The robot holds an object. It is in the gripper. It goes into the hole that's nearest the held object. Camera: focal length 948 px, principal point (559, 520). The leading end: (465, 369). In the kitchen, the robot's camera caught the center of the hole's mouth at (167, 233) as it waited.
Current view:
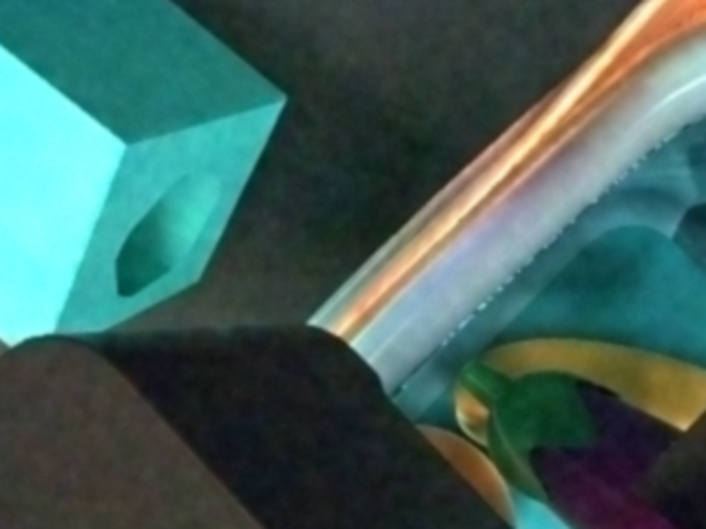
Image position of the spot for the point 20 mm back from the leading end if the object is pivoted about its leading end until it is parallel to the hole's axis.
(543, 432)
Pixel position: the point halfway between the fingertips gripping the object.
(672, 519)
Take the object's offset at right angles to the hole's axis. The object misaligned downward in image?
No
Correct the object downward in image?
Yes
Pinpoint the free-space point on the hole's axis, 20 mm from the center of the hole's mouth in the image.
(254, 300)
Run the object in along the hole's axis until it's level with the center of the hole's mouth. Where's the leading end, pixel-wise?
(217, 172)
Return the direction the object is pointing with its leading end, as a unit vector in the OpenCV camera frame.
[-0.81, -0.57, -0.12]
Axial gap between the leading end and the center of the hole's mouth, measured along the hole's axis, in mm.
59.8 mm
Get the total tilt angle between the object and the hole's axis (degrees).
3
